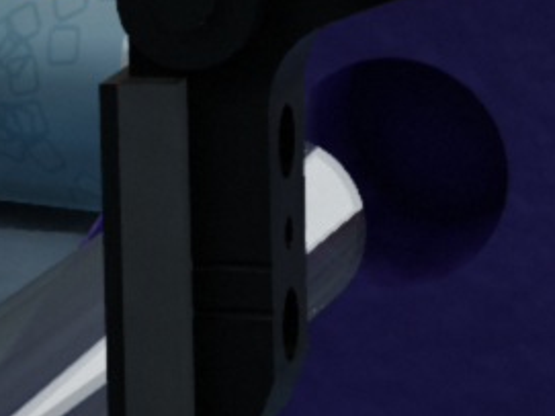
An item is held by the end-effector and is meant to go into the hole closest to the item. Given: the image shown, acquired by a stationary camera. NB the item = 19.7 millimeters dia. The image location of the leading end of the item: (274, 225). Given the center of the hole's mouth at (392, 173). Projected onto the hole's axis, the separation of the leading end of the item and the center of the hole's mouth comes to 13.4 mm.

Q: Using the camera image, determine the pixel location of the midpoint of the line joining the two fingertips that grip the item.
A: (30, 404)
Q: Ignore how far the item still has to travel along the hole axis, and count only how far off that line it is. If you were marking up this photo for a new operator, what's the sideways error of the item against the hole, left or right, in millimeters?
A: Left, 10.0 mm
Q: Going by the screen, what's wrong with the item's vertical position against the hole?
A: It's low
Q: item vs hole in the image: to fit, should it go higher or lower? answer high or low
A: high
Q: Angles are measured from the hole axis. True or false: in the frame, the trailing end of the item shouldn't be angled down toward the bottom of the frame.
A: False
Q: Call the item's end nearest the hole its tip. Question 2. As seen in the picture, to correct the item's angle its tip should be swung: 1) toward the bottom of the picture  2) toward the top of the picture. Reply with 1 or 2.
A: 2
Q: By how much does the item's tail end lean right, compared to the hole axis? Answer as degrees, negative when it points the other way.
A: 0
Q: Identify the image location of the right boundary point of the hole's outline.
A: (508, 177)
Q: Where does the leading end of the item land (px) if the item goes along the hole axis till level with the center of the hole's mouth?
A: (300, 200)
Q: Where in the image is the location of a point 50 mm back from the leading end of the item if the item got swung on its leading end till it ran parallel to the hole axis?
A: (166, 328)
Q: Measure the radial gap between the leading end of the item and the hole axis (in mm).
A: 10.6 mm
